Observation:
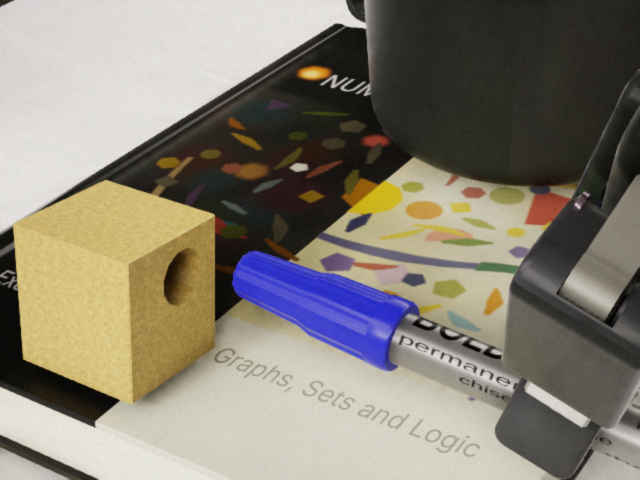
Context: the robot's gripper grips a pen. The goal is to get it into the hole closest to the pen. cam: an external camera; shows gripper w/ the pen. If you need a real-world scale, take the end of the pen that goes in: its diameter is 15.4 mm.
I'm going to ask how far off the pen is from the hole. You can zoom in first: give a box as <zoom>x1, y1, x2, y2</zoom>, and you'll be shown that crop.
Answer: <zoom>70, 130, 400, 460</zoom>
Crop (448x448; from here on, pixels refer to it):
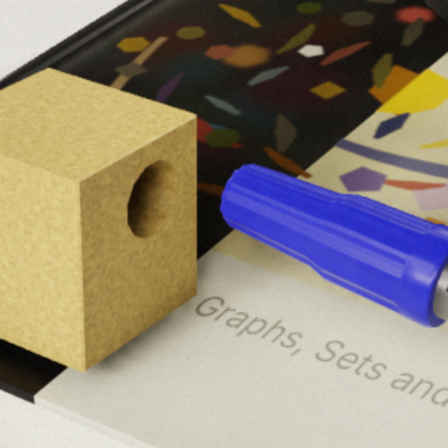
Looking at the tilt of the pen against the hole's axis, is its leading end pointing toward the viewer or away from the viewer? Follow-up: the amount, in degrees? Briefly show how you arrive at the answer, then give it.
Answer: If it were straight, the pen would be seen about 59° from end-on
It's seen about 63° from end-on
Its back end leans 63 - 59 = 4° away from the viewer, so its leading end points toward the viewer
So: 4° toward
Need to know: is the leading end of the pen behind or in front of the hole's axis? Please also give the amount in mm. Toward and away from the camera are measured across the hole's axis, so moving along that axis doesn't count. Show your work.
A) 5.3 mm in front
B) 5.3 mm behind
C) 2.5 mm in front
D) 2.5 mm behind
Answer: Leading end at (237,192), hole at (153,199)
Gap along the axis ≈ 15.1 mm
Pushed straight in, it lands at (177,172)
Its miss has a component of 14.3 px away from the viewer
Scale that way ≈ 2.68 px/mm
Offset = 14.3 / 2.68 = 5.3 mm
So: B
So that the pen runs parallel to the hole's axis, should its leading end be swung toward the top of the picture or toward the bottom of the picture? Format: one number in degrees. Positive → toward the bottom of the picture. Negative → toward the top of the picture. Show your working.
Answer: Leading end at (237,192)
30 mm back along its center line: (362,245)
If it were straight, that would be at (361,234)
The difference has a component of 9.8 px toward the bottom of the picture
At about 5.12 px/mm, that's 9.8 / 5.12 = 1.9 mm
Its back end leans asin(1.9 / 30) = 4° that way, so its leading end points toward the top of the picture
So: 4
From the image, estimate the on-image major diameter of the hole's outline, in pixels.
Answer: 82
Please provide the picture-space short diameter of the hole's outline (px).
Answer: 45
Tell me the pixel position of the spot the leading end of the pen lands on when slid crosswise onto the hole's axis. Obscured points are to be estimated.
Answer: (212,220)
